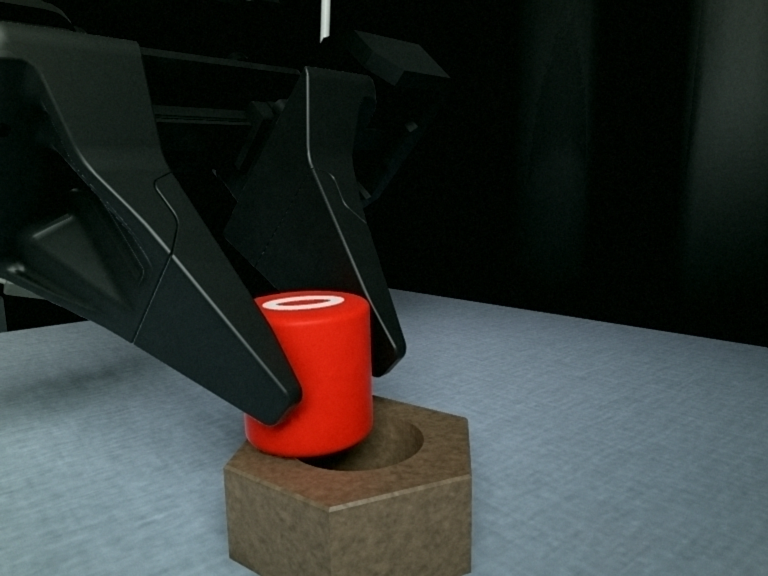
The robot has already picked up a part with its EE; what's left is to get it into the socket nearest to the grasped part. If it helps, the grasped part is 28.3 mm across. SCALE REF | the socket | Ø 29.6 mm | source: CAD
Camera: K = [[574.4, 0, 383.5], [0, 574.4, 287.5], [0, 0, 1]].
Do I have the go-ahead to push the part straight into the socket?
Not yet. Move the part 10.1 mm right and 4.7 mm to the near side. Then guide it straight in.

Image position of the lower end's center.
(310, 429)

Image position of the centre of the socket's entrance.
(356, 438)

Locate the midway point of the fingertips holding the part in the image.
(348, 387)

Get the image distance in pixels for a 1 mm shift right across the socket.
4.6

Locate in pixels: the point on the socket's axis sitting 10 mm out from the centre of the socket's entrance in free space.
(355, 395)

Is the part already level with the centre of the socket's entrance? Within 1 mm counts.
Yes

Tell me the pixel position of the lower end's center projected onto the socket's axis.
(356, 435)

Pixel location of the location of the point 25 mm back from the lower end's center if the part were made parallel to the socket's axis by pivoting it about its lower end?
(306, 320)

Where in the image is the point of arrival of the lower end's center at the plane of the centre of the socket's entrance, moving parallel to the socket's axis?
(310, 432)
